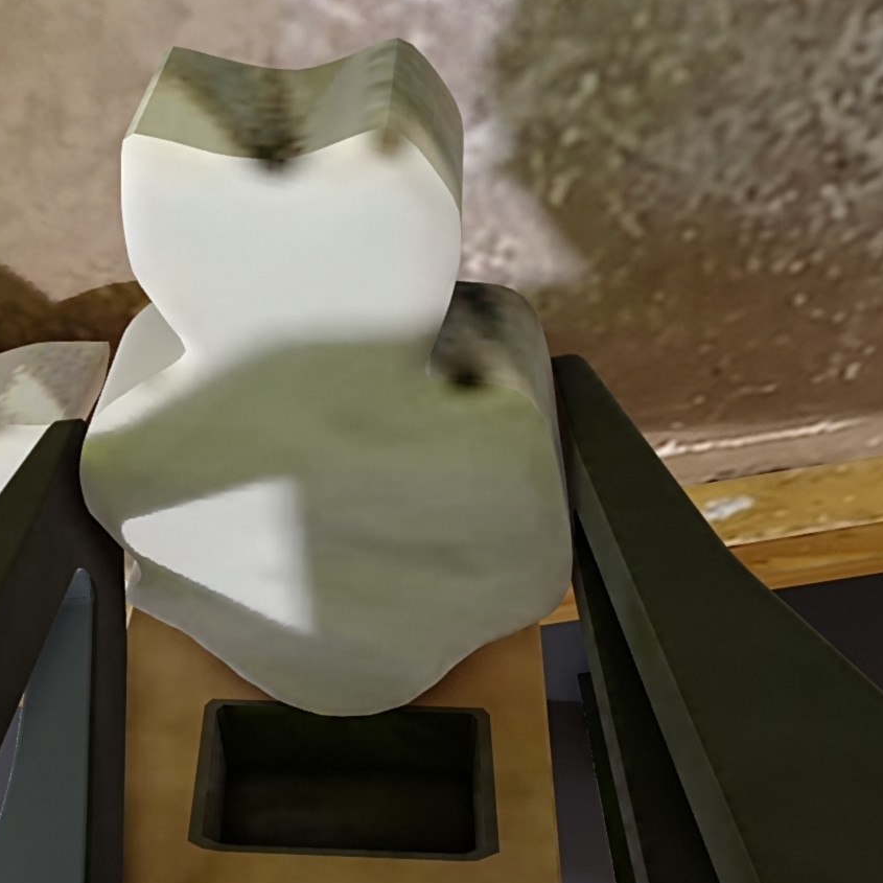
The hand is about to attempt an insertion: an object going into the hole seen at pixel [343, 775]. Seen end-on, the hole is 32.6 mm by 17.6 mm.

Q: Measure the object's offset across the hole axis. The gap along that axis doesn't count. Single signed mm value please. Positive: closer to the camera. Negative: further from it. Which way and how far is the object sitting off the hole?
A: -14.4

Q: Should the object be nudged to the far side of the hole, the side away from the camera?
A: No

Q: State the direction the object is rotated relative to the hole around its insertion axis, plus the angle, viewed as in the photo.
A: clockwise, 4°

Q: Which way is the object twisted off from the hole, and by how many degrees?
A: Clockwise, 4°

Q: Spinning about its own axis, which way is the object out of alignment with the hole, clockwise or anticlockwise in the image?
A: It's out clockwise.

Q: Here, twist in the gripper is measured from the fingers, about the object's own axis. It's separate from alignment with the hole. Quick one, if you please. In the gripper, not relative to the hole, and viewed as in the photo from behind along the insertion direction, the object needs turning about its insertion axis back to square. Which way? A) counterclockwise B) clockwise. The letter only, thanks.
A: A

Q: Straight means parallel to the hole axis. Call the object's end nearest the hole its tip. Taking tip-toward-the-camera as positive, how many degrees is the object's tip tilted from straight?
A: -4 degrees
